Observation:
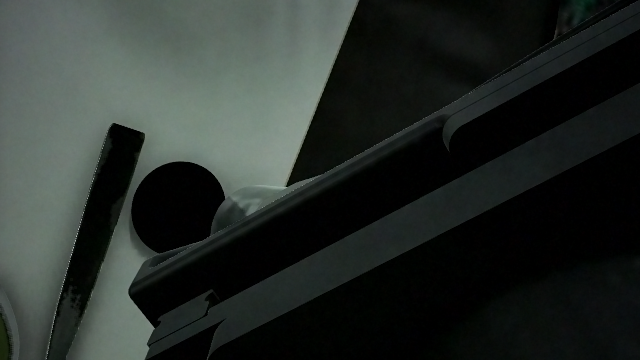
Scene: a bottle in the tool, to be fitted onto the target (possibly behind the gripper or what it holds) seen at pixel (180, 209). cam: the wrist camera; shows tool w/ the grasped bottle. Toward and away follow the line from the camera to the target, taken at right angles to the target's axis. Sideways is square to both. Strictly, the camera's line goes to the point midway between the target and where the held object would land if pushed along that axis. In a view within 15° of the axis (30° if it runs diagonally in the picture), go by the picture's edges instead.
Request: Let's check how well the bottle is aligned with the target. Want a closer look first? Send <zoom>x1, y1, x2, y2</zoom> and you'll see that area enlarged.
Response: <zoom>80, 50, 380, 350</zoom>
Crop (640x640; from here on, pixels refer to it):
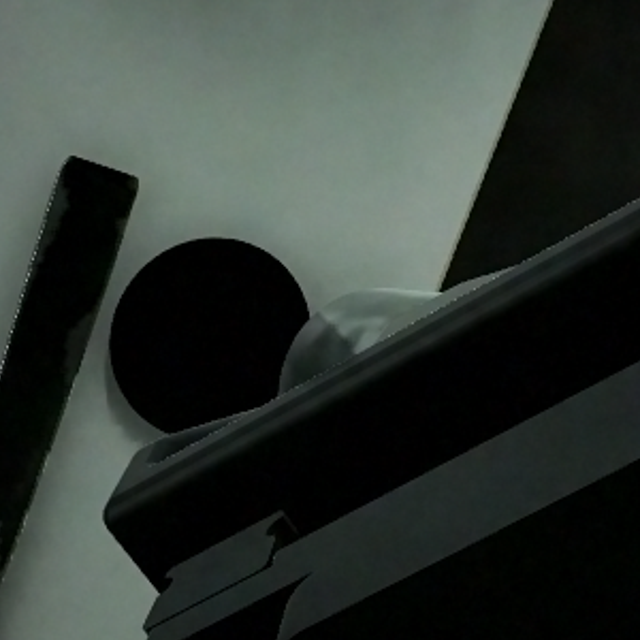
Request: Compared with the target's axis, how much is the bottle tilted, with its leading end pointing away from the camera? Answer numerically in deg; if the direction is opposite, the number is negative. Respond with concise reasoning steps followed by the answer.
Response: Leading end at (378, 392)
10 mm back along its center line: (405, 399)
If it were straight, that would be at (406, 404)
The difference has a component of 3.6 px toward the camera
At about 5.98 px/mm, that's 3.6 / 5.98 = 0.6 mm
Its back end leans asin(0.6 / 10) = 3° that way, so its leading end points away from the camera
Answer: +3
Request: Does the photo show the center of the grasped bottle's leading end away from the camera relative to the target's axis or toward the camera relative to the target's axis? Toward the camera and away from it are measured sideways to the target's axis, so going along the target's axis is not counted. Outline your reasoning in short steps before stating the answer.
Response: Leading end at (378, 392), target at (215, 340)
Gap along the axis ≈ 20.5 mm
Pushed straight on, it lands at (326, 369)
Its miss has a component of 113.2 px away from the camera
Scale that way ≈ 5.73 px/mm
Offset = 113.2 / 5.73 = 19.8 mm
Answer: Away
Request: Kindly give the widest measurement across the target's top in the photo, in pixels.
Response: 209 px
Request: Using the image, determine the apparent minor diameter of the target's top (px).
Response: 194 px
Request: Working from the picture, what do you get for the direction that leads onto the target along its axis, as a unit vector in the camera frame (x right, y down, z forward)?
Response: [-0.50, -0.12, 0.86]
